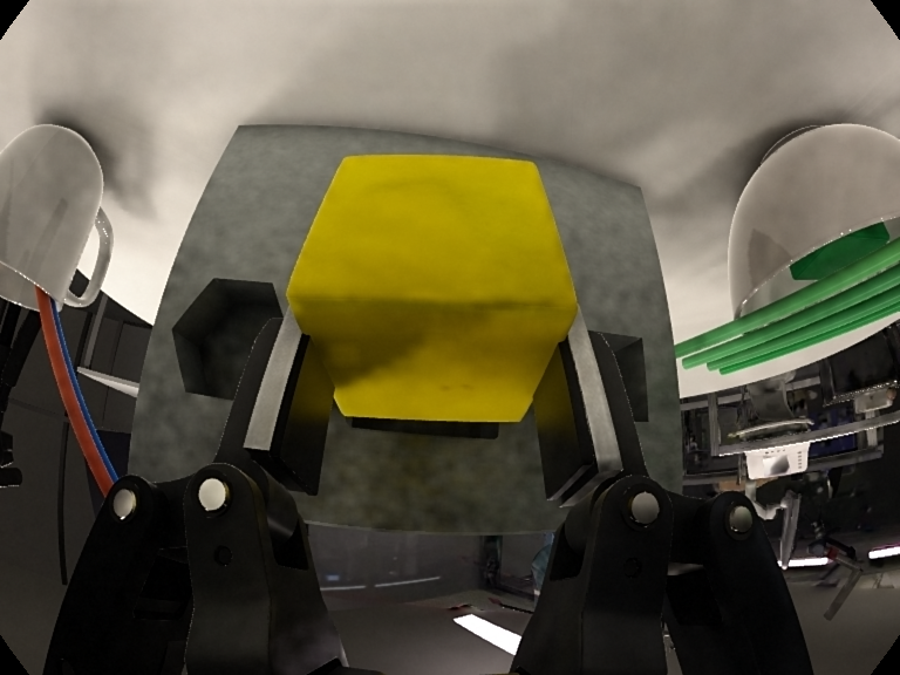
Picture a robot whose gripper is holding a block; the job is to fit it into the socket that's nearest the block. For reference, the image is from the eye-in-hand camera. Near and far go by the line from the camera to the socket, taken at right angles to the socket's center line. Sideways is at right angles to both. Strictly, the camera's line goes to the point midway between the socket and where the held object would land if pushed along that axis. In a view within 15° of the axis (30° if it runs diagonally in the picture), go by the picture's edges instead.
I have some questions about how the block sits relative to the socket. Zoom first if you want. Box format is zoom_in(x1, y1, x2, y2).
zoom_in(260, 140, 600, 480)
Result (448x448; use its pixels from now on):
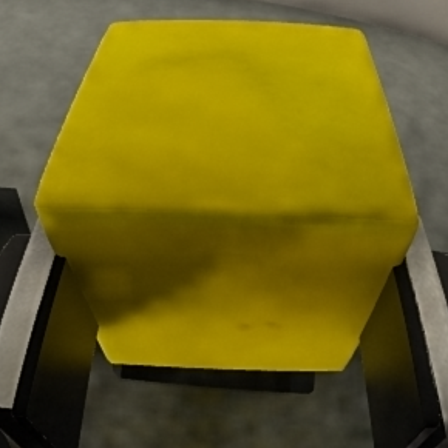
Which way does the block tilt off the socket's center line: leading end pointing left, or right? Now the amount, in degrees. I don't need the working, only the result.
Right, 13°
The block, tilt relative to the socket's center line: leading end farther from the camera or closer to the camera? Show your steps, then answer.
Leading end at [228, 270]
30 mm back along its center line: [228, 178]
If it were straight, that would be at [251, 219]
The difference has a component of 31.9 px farther from the camera
At about 5.06 px/mm, that's 31.9 / 5.06 = 6.3 mm
Its rear end leans asin(6.3 / 30) = 12° that way, so its leading end points closer to the camera
=> Closer
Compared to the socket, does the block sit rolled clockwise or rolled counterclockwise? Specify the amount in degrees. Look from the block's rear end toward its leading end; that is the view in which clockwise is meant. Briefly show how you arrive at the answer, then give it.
Across its leading end, its midline runs from [122, 267] to [335, 273]
Matched to the socket, that would run from [123, 266] to [335, 275]
So it's rolled about 1° counterclockwise
=> Counterclockwise, 1°
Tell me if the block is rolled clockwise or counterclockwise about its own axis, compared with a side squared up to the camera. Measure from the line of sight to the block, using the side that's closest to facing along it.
Clockwise
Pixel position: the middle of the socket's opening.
[221, 288]
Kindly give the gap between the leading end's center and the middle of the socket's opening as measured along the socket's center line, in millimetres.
15.1 mm
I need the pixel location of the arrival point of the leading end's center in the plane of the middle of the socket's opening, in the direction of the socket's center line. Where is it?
[220, 287]
